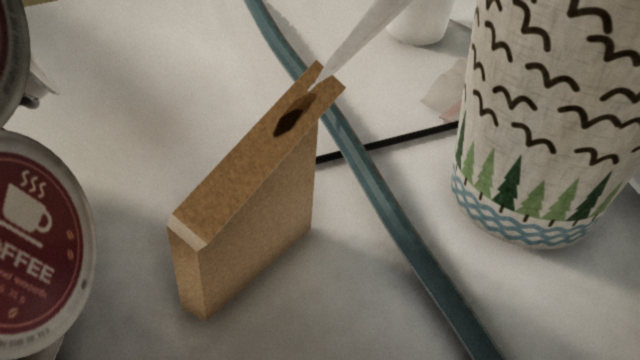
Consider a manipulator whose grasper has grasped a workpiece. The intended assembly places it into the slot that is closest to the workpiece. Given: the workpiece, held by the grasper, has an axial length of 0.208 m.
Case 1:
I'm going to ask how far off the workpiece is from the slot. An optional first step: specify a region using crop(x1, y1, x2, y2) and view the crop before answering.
crop(250, 0, 450, 200)
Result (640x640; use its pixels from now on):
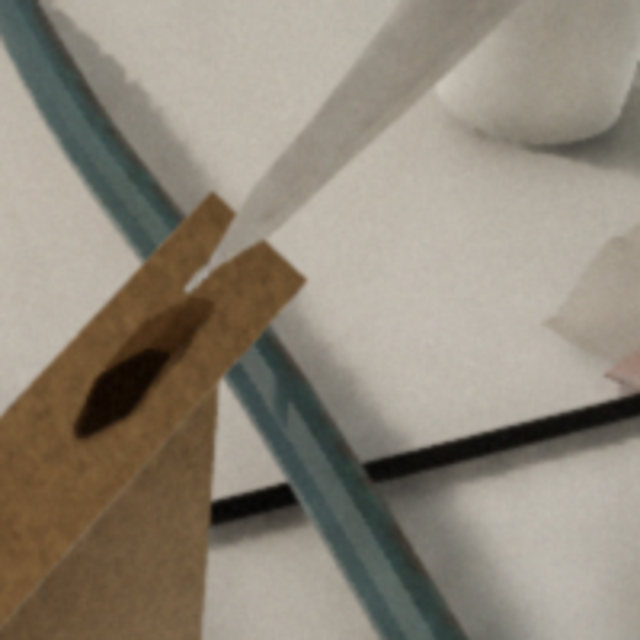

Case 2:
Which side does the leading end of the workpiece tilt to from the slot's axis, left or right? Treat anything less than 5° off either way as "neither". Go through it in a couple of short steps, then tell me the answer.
Leading end at (257, 215)
30 mm back along its center line: (408, 50)
If it were straight, that would be at (435, 8)
The difference has a component of 27.7 px left
At about 16.87 px/mm, that's 27.7 / 16.87 = 1.6 mm
Its tail end leans asin(1.6 / 30) = 3° that way, so its leading end points right
=> neither

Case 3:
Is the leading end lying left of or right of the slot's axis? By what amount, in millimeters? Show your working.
Leading end at (257, 215), slot at (141, 363)
Gap along the axis ≈ 24.6 mm
Pushed straight in, it lands at (161, 326)
Its miss has a component of 19.2 px right
Scale that way ≈ 11.55 px/mm
Offset = 19.2 / 11.55 = 1.7 mm
=> 1.7 mm right

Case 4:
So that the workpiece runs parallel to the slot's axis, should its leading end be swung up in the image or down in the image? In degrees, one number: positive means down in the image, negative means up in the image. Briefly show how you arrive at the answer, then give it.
Leading end at (257, 215)
30 mm back along its center line: (408, 50)
If it were straight, that would be at (435, 8)
The difference has a component of 45.7 px down in the image
At about 16.66 px/mm, that's 45.7 / 16.66 = 2.7 mm
Its tail end leans asin(2.7 / 30) = 5° that way, so its leading end points up in the image
=> 5

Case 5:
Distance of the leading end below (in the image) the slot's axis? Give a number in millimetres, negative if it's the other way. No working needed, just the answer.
-3.4

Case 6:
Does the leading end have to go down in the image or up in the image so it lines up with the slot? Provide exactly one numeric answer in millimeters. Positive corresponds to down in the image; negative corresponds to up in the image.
3.4
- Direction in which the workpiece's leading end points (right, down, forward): [-0.26, 0.10, 0.96]
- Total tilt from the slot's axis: 6°
